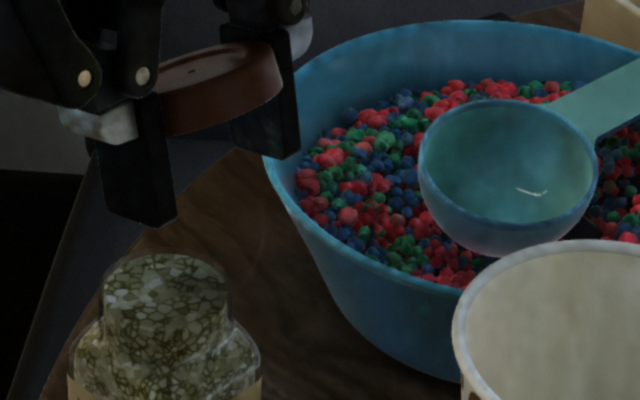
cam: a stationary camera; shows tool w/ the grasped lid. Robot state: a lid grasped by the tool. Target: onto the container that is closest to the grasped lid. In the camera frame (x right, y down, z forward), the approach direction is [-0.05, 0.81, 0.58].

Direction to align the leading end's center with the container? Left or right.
Left
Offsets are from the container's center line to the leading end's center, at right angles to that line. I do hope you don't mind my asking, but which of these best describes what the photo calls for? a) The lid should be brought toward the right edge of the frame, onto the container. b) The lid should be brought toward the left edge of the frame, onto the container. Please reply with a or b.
b
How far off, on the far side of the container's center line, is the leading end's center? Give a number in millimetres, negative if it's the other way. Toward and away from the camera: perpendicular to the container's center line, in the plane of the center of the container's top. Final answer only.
19.7
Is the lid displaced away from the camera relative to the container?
Yes
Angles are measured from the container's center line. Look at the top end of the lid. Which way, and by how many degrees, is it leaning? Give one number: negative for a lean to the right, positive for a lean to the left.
+18°
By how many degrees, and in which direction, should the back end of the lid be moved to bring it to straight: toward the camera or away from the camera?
20°, toward the camera
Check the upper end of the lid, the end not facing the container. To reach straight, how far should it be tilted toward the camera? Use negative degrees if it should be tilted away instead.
20°
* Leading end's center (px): (204, 109)
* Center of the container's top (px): (165, 287)
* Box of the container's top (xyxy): [98, 246, 232, 331]
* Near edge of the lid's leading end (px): (195, 131)
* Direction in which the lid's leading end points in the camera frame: [0.28, 0.91, 0.29]
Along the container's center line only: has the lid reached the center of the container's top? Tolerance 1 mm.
No
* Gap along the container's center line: 45.4 mm
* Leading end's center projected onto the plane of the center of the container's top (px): (202, 244)
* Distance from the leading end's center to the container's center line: 22.2 mm
